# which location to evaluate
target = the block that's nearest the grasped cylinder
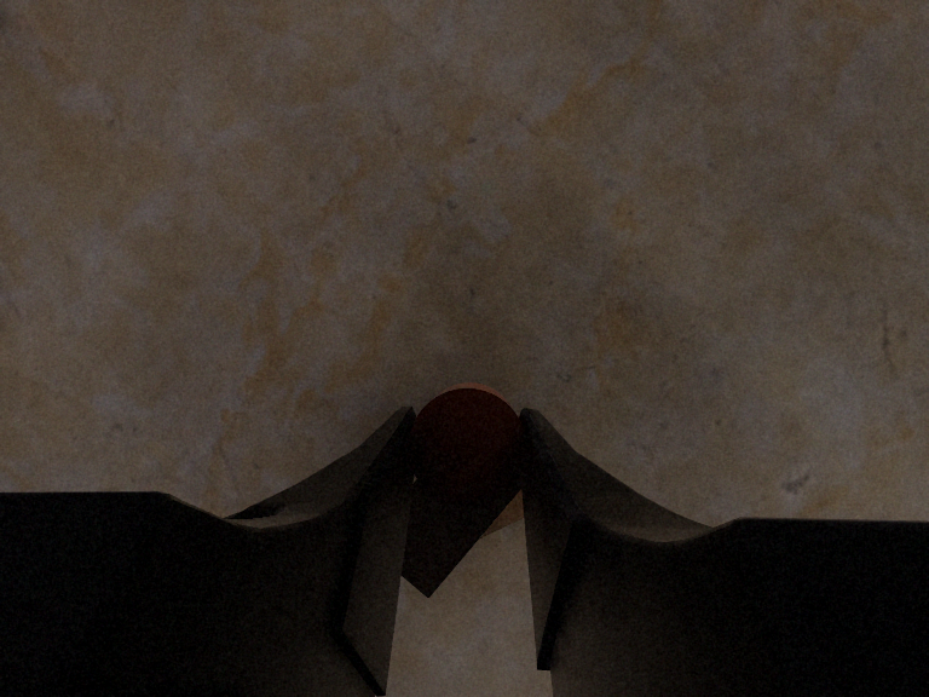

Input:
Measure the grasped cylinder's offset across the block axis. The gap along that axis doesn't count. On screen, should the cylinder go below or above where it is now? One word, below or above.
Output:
below
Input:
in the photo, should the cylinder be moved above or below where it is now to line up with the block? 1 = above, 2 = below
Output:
2
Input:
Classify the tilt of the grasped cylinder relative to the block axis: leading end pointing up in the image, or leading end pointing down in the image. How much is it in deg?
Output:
down, 2°
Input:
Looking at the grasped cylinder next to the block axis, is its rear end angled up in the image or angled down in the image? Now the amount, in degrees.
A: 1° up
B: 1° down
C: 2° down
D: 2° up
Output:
D
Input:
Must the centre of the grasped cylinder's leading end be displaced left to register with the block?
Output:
yes
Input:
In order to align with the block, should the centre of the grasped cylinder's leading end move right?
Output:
no
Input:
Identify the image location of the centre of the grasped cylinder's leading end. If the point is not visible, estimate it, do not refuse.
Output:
(469, 430)
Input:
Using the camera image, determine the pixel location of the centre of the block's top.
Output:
(449, 506)
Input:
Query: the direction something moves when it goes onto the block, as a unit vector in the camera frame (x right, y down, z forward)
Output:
[0.05, -0.03, 1.00]
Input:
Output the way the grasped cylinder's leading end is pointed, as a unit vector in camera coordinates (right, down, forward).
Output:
[0.03, 0.01, 1.00]
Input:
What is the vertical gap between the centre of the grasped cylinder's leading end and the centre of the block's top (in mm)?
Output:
19.4 mm
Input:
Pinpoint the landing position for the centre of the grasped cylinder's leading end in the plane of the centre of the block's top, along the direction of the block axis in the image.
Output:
(472, 420)
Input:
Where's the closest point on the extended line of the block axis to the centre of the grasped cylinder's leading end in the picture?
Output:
(444, 528)
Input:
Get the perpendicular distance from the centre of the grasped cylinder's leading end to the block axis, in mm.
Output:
31.3 mm
